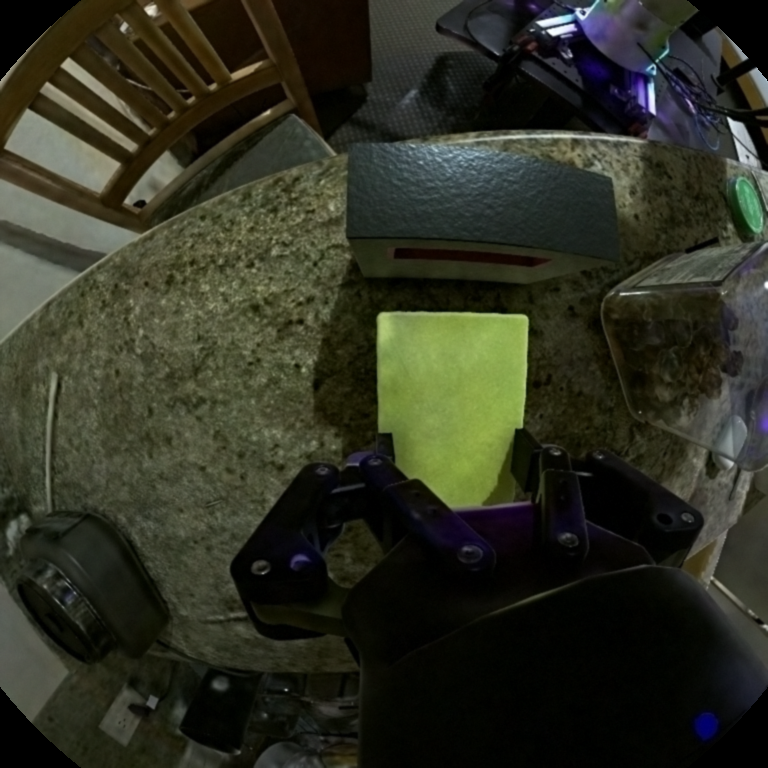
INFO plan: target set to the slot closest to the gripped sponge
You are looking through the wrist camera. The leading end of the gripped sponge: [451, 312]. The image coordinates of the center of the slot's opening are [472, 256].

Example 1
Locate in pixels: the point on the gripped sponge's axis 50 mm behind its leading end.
[450, 418]

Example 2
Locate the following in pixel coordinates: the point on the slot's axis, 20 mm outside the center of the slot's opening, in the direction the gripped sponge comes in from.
[472, 300]

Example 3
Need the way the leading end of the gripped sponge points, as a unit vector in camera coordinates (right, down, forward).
[-0.01, -0.98, -0.18]

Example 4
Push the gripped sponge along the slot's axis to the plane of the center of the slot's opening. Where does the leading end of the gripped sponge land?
[451, 257]

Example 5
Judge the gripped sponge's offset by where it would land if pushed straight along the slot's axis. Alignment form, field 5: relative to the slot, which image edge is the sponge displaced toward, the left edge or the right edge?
Left edge

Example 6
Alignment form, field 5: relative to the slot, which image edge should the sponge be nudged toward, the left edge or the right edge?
Right edge

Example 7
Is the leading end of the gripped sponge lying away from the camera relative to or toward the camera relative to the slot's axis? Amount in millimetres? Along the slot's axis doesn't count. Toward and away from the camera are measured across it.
Hard to tell from this view: somewhere between 3.0 mm toward and 7.0 mm away. I'd look again from closer, or from another side.

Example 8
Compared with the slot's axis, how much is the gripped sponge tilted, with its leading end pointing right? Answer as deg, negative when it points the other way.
-0.8
